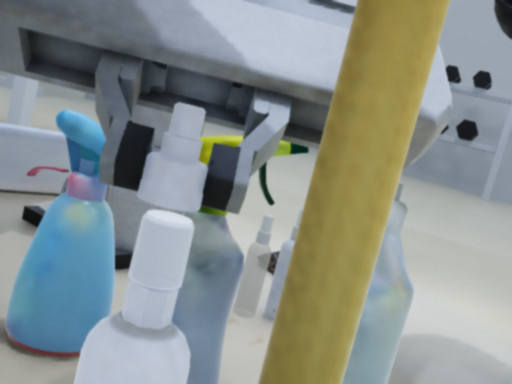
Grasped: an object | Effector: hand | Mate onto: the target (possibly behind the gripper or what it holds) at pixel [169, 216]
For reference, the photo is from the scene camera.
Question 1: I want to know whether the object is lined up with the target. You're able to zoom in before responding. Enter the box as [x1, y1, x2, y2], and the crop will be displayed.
[80, 70, 250, 240]
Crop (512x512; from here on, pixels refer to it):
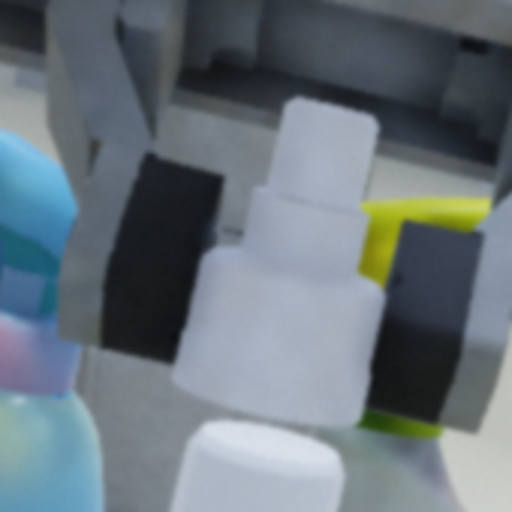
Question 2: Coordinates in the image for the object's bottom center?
[267, 398]
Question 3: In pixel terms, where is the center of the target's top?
[270, 441]
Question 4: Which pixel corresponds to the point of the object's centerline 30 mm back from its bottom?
[326, 141]
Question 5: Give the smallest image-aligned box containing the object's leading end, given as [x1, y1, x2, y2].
[172, 371, 360, 426]
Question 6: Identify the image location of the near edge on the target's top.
[267, 458]
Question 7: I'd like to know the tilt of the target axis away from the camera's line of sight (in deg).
78 deg
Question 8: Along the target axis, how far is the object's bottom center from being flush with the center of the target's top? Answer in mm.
2.7 mm
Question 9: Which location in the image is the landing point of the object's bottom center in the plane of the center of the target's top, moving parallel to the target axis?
[262, 421]
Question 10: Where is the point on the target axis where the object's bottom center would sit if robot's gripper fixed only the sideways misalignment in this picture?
[276, 417]
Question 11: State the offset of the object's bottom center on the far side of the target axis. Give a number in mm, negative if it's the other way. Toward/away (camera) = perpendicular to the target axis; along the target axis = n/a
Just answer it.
9.6
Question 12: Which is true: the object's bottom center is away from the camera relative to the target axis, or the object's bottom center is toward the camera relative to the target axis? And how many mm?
Away, 9.6 mm
